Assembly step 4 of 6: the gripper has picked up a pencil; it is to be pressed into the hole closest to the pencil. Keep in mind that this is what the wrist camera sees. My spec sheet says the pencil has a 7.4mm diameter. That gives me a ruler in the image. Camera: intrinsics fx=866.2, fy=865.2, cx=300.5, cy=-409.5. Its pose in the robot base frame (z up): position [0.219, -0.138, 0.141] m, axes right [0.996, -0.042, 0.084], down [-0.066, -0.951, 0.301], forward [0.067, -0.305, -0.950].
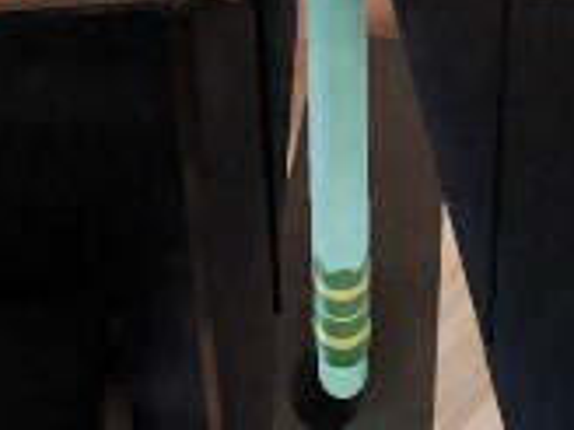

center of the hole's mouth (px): [325, 388]
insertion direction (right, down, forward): [0.00, 0.95, 0.30]
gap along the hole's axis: 2.8 mm
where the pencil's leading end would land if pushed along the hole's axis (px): [342, 392]
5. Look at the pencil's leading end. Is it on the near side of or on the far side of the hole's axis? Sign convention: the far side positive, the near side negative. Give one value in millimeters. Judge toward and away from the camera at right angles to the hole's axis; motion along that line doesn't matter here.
-0.3
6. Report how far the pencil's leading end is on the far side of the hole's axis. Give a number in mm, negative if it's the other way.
-0.3
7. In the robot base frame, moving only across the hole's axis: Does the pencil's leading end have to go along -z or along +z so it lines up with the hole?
-z
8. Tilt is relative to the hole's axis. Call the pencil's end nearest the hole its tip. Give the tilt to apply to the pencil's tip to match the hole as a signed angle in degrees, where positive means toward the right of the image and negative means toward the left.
-2°
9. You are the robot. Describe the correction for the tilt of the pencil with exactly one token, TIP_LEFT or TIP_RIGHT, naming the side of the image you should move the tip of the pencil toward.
TIP_LEFT
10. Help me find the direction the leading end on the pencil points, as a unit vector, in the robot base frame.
[-0.04, -0.98, 0.19]
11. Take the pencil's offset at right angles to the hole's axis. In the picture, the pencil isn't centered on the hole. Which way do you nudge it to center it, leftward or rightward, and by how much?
Leftward, 2.3 mm
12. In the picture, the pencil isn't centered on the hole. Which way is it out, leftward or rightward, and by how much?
Rightward, 2.3 mm
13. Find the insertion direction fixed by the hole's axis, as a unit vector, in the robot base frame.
[-0.04, -1.00, 0.00]
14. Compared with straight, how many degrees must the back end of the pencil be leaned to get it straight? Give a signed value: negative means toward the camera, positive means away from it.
-11°
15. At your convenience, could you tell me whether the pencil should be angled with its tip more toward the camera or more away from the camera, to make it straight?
Away
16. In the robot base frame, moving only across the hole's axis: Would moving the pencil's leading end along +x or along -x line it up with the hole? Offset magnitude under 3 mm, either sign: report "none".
none
